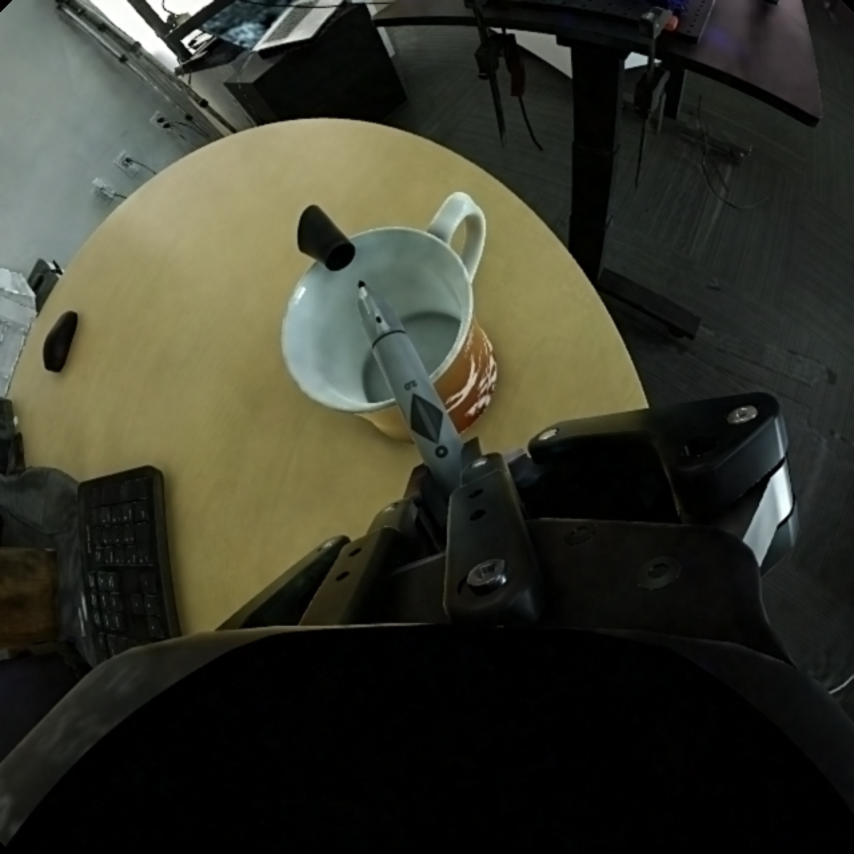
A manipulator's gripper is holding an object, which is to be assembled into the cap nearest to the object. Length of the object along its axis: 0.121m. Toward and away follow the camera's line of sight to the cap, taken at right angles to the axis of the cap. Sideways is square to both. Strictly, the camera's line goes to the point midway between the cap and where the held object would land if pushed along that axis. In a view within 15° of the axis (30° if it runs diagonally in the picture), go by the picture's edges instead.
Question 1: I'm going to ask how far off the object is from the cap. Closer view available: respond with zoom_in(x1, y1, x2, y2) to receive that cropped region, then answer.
zoom_in(300, 210, 440, 350)
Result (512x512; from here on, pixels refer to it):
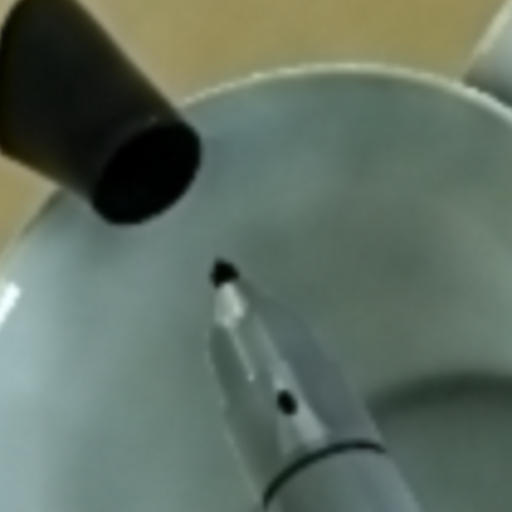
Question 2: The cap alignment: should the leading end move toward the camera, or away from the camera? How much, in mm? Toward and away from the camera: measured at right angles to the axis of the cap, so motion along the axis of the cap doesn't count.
2.0 mm toward
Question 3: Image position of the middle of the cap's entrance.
[147, 173]
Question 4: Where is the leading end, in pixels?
[215, 256]
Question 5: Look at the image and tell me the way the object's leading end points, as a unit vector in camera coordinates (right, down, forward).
[-0.41, -0.86, 0.31]
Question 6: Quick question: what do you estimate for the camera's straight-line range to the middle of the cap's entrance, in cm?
19.4 cm
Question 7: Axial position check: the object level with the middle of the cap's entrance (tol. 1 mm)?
No
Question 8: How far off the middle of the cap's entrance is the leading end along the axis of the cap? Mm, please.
16.3 mm
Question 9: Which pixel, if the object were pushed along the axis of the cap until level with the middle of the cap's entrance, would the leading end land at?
[150, 184]
